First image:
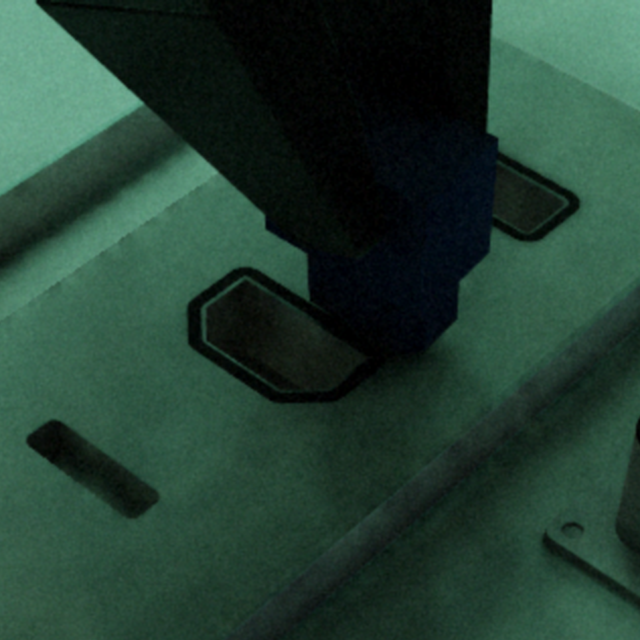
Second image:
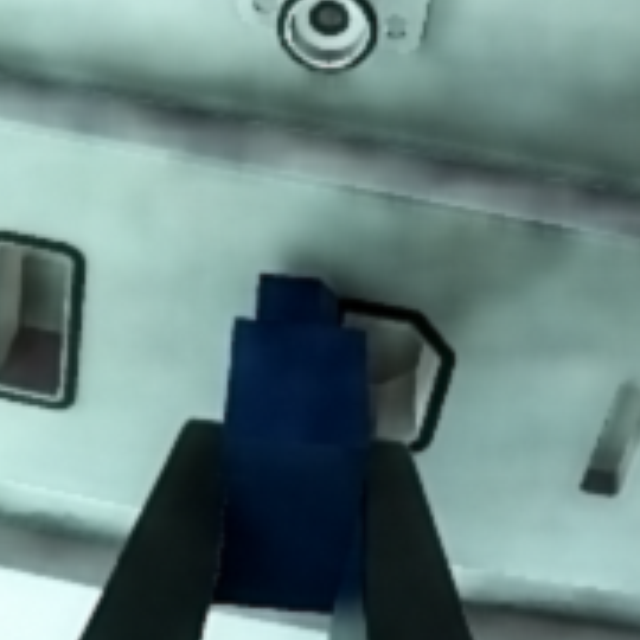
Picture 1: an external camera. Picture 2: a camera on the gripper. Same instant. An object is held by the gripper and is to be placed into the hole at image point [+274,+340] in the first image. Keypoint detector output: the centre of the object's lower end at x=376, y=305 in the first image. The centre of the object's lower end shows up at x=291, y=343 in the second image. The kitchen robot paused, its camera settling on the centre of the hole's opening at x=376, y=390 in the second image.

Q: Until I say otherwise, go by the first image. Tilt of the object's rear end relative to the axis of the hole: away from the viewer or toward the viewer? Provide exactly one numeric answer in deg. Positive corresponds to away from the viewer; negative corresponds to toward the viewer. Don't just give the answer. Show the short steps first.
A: Leading end at x=376, y=305
20 mm back along its center line: x=377, y=172
If it were straight, that would be at x=383, y=162
The difference has a component of 10.2 px toward the viewer
At about 6.28 px/mm, that's 10.2 / 6.28 = 1.6 mm
Its rear end leans asin(1.6 / 20) = 5° that way, so its leading end points away from the viewer
=> -5
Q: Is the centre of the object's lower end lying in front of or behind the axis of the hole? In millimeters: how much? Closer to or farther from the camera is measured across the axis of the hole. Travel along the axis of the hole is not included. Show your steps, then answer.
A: The first image: leading end at x=376, y=305, hole at x=274, y=340
The second image: leading end at x=291, y=343, hole at x=376, y=390
Let g be the gap along the axis, d the offset away from the first image's camera, and s the offset to the right in the first image
s ≈ 11.2 mm
In the first image it looks 3.8 mm out along the axis: 0.72 g + 0.7 d - 0.03 s = 3.8
In the second image it looks -9.0 mm across the axis (right is positive): -0.82 d - 0.57 s = -9.0
Solving: g = 2.6 mm, d = 3.2 mm
=> Behind, 3.2 mm
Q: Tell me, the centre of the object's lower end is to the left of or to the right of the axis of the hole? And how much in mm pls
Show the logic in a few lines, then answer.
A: Leading end at x=376, y=305, hole at x=274, y=340
Gap along the axis ≈ 2.6 mm
Pushed straight in, it lands at x=375, y=322
Its miss has a component of 100.1 px to the right
Scale that way ≈ 8.93 px/mm
Offset = 100.1 / 8.93 = 11.2 mm
=> Right, 11.2 mm
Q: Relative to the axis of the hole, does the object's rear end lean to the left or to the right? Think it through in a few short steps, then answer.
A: Leading end at x=376, y=305
20 mm back along its center line: x=377, y=172
If it were straight, that would be at x=383, y=162
The difference has a component of 6.6 px to the left
At about 9.75 px/mm, that's 6.6 / 9.75 = 0.7 mm
Its rear end leans asin(0.7 / 20) = 2° that way, so its leading end points to the right
=> Left
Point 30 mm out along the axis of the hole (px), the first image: x=273, y=120
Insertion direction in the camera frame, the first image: [-0.01, 0.62, 0.79]
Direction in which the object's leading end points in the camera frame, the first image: [0.03, 0.55, 0.83]
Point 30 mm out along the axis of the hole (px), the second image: x=354, y=609
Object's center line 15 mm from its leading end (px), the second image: x=287, y=444
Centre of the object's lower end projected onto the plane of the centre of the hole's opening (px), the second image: x=294, y=327
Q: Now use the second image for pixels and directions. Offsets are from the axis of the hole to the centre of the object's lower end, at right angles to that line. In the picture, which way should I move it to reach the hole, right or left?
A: right
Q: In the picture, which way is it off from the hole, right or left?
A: left
